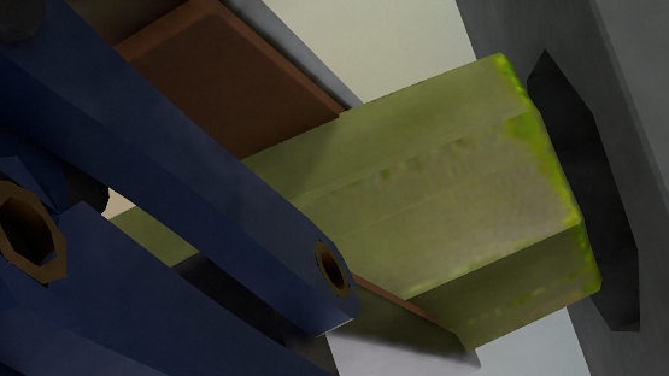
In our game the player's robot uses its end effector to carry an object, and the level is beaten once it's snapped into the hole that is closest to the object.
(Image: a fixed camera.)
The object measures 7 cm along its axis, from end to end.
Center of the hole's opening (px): (577, 195)
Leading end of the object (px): (551, 171)
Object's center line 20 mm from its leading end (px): (429, 223)
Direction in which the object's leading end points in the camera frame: [0.92, -0.39, -0.07]
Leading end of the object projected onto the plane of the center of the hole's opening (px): (572, 164)
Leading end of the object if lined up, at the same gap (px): (557, 202)
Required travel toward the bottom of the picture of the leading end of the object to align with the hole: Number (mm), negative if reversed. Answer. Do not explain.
4.7
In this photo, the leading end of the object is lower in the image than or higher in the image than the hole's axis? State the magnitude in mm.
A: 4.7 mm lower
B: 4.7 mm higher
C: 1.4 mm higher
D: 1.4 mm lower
B
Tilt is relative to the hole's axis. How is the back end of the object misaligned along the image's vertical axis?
Tilted down
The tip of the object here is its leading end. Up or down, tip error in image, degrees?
Up 4°
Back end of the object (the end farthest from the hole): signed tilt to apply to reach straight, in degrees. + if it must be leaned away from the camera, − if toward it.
-8°
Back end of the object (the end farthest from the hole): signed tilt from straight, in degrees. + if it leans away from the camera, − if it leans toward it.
8°
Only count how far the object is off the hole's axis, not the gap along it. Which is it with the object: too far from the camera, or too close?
Too close to the camera, 2.7 mm.
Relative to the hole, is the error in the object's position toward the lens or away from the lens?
Toward the lens
